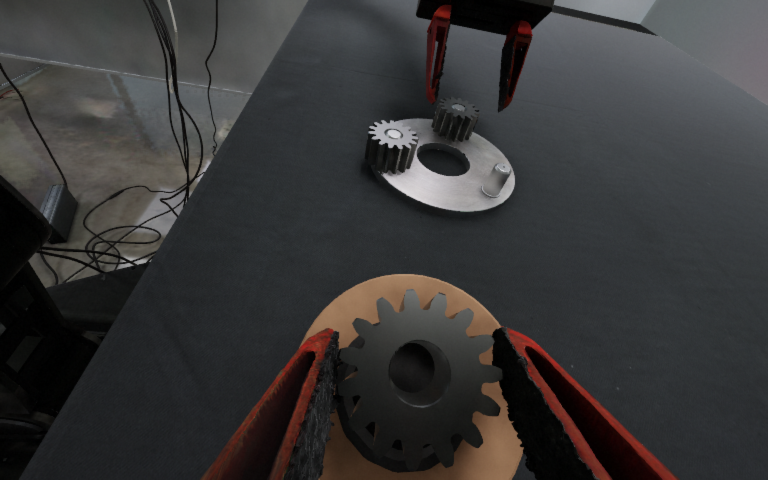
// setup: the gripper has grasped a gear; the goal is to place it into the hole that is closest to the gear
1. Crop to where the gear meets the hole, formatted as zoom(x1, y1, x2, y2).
zoom(280, 190, 570, 480)
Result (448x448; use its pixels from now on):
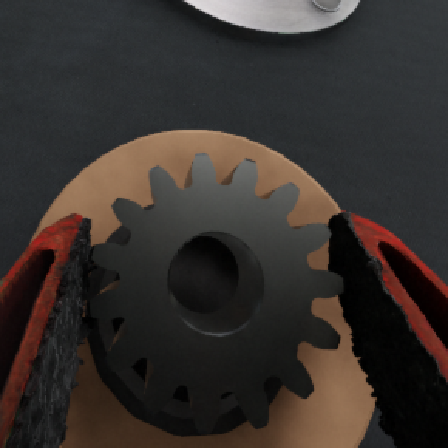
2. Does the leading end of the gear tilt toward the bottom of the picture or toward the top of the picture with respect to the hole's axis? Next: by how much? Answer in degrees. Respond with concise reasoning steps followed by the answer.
Leading end at (202, 273)
20 mm back along its center line: (212, 279)
If it were straight, that would be at (198, 271)
The difference has a component of 8.6 px toward the bottom of the picture
At about 6.23 px/mm, that's 8.6 / 6.23 = 1.4 mm
Its tail end leans asin(1.4 / 20) = 4° that way, so its leading end points toward the top of the picture
So: up, 4 degrees
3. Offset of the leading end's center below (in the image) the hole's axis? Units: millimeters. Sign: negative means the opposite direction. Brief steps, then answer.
Leading end at (202, 273), hole at (189, 306)
Gap along the axis ≈ 11.8 mm
Pushed straight in, it lands at (204, 274)
Its miss has a component of 32.1 px toward the top of the picture
Scale that way ≈ 4.72 px/mm
Offset = 32.1 / 4.72 = 6.8 mm
So: -6.8
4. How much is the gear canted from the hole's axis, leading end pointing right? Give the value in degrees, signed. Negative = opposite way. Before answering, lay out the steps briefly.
Leading end at (202, 273)
20 mm back along its center line: (212, 279)
If it were straight, that would be at (198, 271)
The difference has a component of 14.2 px right
At about 5.79 px/mm, that's 14.2 / 5.79 = 2.5 mm
Its tail end leans asin(2.5 / 20) = 7° that way, so its leading end points left
So: -7
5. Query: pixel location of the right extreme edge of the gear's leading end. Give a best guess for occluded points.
(303, 272)
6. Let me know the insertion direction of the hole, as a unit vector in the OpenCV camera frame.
[0.12, 0.39, 0.92]
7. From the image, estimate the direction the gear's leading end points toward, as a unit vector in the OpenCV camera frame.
[0.00, 0.32, 0.95]
